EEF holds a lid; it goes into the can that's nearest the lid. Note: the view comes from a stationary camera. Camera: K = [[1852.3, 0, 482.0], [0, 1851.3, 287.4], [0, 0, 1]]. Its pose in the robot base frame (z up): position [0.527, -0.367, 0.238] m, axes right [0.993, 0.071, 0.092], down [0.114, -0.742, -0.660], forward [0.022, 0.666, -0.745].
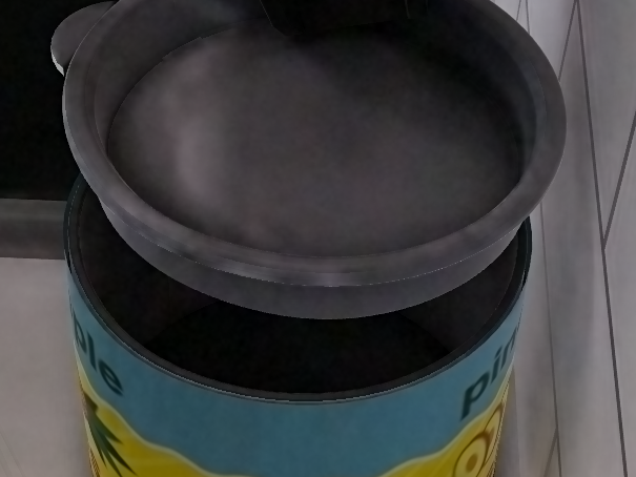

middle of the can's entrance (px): (300, 224)
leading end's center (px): (315, 161)
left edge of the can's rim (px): (78, 217)
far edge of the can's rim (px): (305, 76)
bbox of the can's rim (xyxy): [77, 76, 516, 392]
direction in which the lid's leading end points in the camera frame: [-0.10, 0.68, 0.73]
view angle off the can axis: 43°
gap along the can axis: 9.1 mm
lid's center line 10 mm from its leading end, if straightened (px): (317, 107)
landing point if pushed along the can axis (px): (313, 207)

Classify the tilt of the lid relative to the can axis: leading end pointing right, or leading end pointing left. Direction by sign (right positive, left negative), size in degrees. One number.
-1

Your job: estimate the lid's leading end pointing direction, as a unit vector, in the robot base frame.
[-0.01, -0.03, -1.00]

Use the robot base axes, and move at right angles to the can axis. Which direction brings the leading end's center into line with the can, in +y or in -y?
-y

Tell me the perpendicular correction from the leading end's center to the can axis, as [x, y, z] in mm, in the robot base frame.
[-1.3, -3.5, 0.0]

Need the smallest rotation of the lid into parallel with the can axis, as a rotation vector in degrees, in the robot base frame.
[2, 0, 0]

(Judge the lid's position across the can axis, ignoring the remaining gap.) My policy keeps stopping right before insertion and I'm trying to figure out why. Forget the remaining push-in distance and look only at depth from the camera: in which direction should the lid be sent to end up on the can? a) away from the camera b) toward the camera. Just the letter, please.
b

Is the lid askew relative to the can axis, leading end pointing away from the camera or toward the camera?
toward

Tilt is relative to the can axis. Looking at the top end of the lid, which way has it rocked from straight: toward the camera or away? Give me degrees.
Away from the camera, 2°
